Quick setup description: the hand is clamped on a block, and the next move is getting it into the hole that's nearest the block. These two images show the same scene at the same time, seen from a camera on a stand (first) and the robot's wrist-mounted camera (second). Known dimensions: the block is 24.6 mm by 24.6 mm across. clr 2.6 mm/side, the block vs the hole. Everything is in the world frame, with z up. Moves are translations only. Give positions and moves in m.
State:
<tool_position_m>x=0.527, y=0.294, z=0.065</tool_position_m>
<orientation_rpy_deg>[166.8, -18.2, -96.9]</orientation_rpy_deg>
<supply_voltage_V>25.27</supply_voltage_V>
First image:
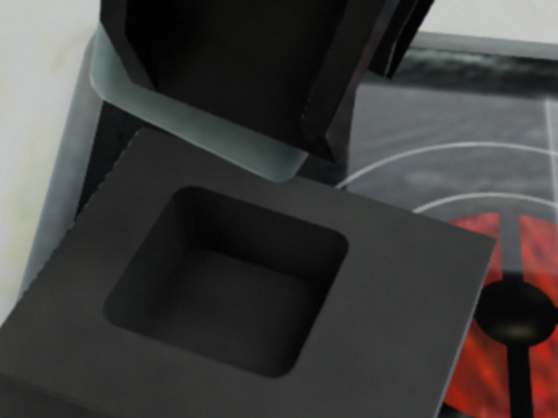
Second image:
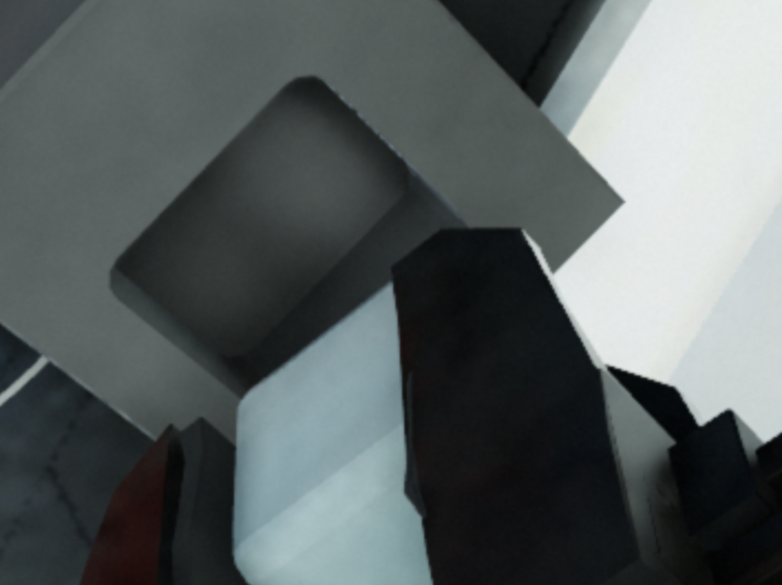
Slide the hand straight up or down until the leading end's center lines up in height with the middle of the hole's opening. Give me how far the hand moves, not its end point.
x=0.000, y=0.000, z=-0.032

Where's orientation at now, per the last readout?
[166.8, -18.2, -96.9]
